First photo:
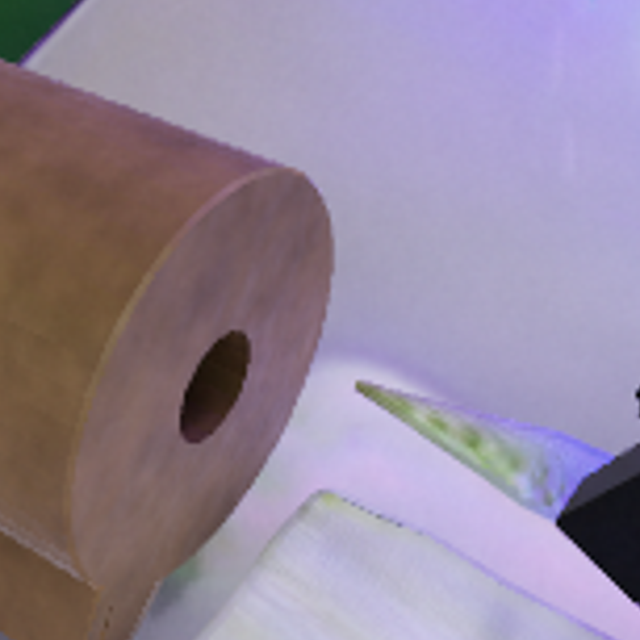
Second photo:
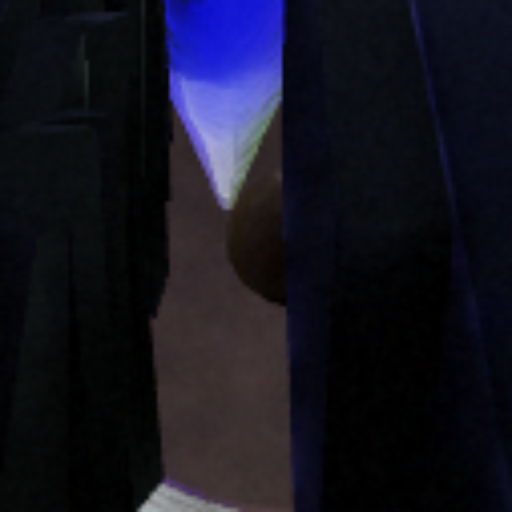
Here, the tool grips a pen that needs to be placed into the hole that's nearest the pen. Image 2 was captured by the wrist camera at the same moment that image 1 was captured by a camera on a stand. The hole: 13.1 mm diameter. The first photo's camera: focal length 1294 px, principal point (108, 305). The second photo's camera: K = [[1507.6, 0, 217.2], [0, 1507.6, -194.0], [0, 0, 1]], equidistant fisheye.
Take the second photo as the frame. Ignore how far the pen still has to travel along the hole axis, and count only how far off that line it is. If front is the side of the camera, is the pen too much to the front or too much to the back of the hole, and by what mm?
Too much to the front, 3.2 mm.
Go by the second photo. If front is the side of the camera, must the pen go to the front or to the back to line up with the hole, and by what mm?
To the back, 3.2 mm.
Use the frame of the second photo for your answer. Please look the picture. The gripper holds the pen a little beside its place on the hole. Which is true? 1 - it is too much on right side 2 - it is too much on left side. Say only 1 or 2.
2
